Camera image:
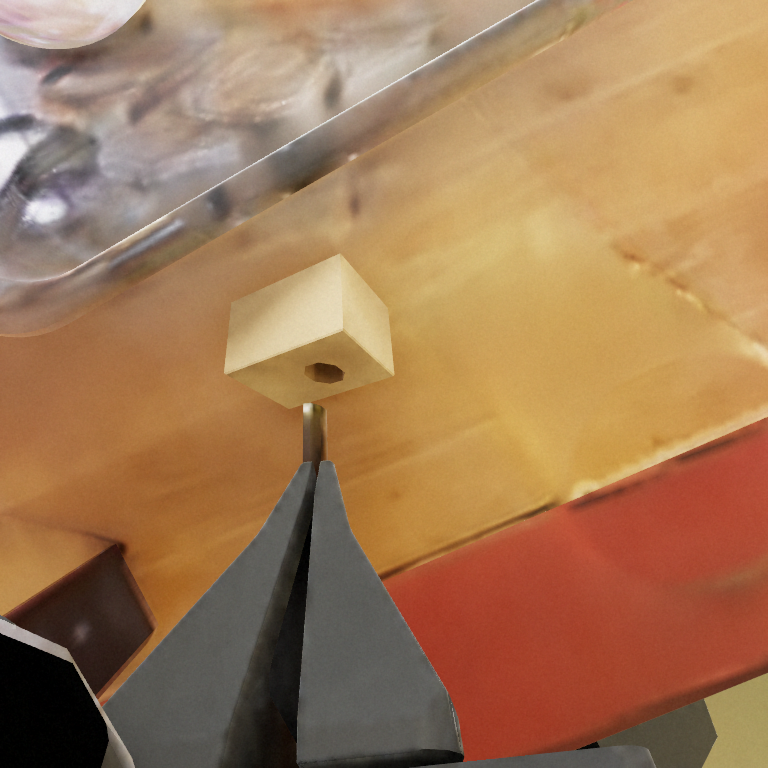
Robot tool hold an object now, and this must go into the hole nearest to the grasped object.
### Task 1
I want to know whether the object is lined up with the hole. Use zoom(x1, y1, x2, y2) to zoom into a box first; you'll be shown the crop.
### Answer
zoom(240, 320, 410, 490)
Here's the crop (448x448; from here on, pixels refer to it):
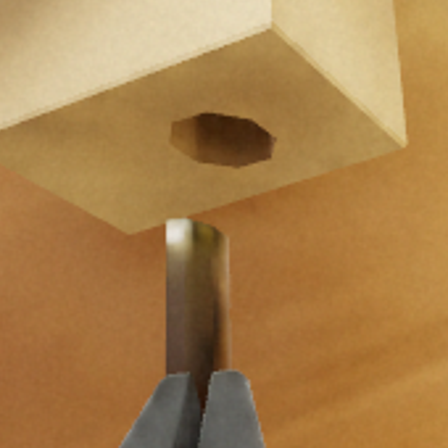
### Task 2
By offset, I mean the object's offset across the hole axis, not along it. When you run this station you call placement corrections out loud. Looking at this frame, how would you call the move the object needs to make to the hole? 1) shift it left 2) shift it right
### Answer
2
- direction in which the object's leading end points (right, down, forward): [-0.08, -0.87, 0.49]
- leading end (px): (197, 229)
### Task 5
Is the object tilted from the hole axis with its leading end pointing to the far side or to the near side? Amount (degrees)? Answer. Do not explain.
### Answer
1° to the far side
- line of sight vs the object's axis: 63°
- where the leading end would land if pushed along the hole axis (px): (197, 142)
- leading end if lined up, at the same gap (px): (224, 228)
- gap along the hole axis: 12.3 mm
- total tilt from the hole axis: 1°
